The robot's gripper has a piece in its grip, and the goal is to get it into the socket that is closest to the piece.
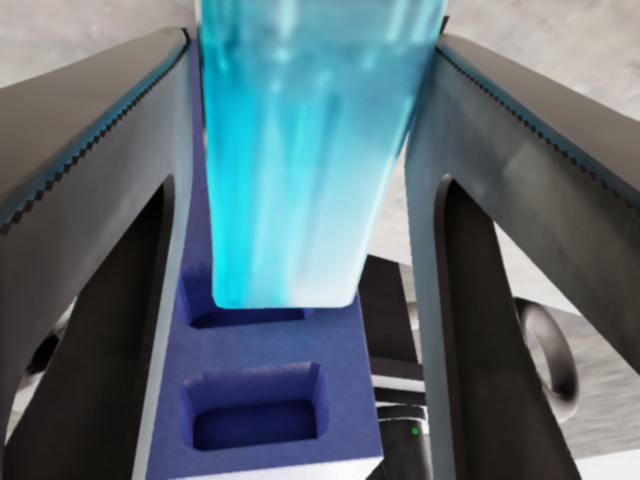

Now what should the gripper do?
Swing the piece's back end 6° towards the camera, pivoting on its leading end. Turn it 3° counterclockwise, as seen from its back end. Move the piece 0.0069 m left and 0.0032 m away from the camera. Then slide it straight in.
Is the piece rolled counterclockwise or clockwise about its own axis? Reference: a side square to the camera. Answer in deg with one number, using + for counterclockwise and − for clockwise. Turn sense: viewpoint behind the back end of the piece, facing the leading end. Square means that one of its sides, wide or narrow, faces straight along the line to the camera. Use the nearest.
6
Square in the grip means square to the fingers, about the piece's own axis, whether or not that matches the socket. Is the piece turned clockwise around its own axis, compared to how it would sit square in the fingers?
No
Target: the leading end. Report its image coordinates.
[284, 284]
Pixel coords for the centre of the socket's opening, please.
[246, 290]
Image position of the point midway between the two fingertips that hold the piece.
[306, 77]
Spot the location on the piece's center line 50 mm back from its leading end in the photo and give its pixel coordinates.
[299, 64]
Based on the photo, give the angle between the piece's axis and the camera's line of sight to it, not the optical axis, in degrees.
30°
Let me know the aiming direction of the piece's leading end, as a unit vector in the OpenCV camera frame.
[-0.08, 0.55, 0.83]
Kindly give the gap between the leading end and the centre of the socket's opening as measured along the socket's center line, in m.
0.0103 m
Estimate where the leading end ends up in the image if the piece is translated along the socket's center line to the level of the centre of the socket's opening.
[282, 306]
